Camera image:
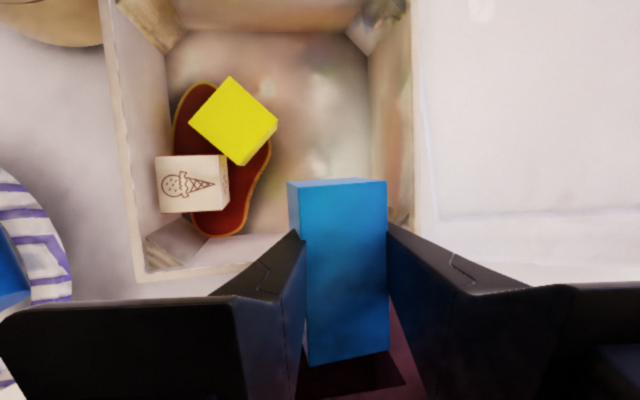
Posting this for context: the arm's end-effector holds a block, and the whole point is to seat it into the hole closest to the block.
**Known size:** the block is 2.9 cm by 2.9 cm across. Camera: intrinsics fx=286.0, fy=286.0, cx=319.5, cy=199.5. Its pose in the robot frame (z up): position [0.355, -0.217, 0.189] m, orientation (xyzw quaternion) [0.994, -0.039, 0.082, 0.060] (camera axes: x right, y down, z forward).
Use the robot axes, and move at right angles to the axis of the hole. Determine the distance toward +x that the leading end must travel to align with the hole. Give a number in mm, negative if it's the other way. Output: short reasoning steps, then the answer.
Move to the right ≈ -0.3 mm, along [0.98, 0.00, 0.19]
Move further from the camera ≈ -11.4 mm, along [0.19, 0.00, -0.98]
x: -0.3 × 0.98 + -11.4 × 0.19 = -2.5 mm
Final answer: -2.5
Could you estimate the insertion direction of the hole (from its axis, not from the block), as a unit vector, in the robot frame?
[0.00, -1.00, 0.00]
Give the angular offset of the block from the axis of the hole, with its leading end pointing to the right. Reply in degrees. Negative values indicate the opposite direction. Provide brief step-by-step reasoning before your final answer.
Leading end at (338, 334)
50 mm back along its center line: (332, 205)
If it were straight, that would be at (330, 205)
The difference has a component of 2.0 px to the right
At about 2.77 px/mm, that's 2.0 / 2.77 = 0.7 mm
Its back end leans asin(0.7 / 50) = 1° that way, so its leading end points to the left
Final answer: -1
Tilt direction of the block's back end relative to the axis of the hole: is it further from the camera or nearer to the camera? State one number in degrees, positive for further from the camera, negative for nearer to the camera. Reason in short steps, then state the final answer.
If it were straight, the block would be seen about 57° from end-on
It's seen about 57° from end-on
Its back end leans 57 - 57 = 0°
Final answer: 0
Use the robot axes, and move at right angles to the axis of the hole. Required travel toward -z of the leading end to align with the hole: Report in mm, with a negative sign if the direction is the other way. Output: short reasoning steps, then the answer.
Move to the right ≈ -0.3 mm, along [0.98, 0.00, 0.19]
Move further from the camera ≈ -11.4 mm, along [0.19, 0.00, -0.98]
z: -0.3 × 0.19 + -11.4 × -0.98 = 11.1 mm
Final answer: -11.1
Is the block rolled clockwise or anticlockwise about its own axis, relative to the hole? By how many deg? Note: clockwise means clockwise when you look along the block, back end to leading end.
anticlockwise, 7°
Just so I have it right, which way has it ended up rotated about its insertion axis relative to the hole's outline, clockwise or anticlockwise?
Anticlockwise
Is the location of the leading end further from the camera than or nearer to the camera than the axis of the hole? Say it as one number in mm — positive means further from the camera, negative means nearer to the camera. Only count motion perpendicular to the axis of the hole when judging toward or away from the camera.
11.4
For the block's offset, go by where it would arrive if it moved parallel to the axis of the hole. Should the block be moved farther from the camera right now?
No
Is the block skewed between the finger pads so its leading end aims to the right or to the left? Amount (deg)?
right, 1°
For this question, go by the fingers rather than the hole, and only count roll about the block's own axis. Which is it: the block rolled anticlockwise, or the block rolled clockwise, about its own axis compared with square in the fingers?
anticlockwise
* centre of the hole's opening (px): (339, 355)
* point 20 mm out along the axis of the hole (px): (335, 300)
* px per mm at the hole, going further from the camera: 1.9
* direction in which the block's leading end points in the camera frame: [0.05, 0.99, 0.13]
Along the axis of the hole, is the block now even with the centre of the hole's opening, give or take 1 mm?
yes
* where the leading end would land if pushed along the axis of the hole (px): (338, 335)
